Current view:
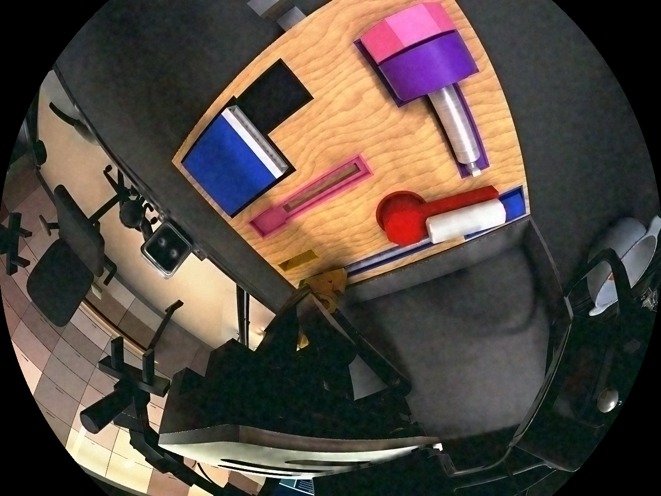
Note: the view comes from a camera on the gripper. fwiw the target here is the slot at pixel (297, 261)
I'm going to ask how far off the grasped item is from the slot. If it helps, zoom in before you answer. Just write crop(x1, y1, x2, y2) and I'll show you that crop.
crop(250, 190, 430, 370)
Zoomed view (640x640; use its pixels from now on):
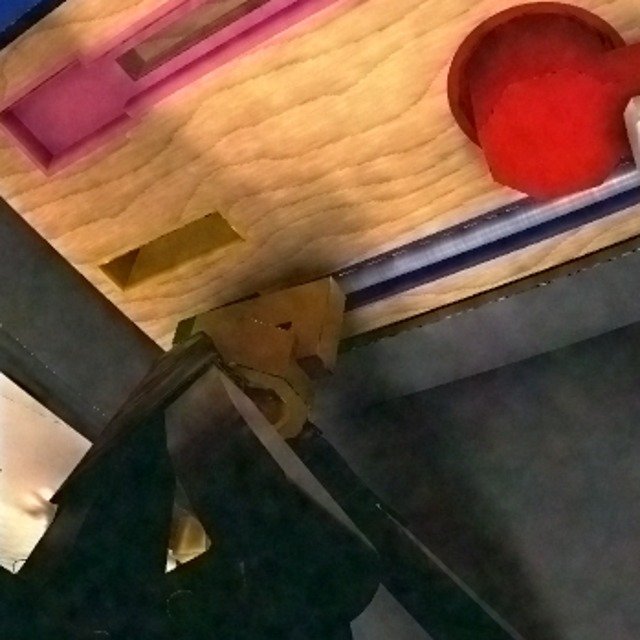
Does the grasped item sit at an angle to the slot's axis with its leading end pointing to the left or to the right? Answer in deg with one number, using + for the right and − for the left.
+1
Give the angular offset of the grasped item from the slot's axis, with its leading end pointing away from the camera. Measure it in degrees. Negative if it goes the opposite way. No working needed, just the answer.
0
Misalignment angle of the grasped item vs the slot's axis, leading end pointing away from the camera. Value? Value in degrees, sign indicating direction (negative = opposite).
0
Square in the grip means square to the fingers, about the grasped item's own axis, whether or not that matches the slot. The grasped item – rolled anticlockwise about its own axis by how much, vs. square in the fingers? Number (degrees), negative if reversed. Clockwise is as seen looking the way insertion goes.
-6
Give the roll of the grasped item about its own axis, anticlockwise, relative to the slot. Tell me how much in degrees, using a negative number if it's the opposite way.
-5
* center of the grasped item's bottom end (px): [268, 305]
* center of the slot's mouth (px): [167, 254]
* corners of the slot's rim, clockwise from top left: [98, 266], [217, 212], [243, 240], [124, 290]
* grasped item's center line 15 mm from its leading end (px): [255, 357]
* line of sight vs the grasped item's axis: 49 deg
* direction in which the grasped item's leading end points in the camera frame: [0.17, -0.64, 0.75]
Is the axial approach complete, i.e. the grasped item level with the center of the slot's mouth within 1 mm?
no
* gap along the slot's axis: 9.9 mm
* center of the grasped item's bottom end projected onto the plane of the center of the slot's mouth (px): [276, 274]
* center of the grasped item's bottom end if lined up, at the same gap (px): [156, 284]
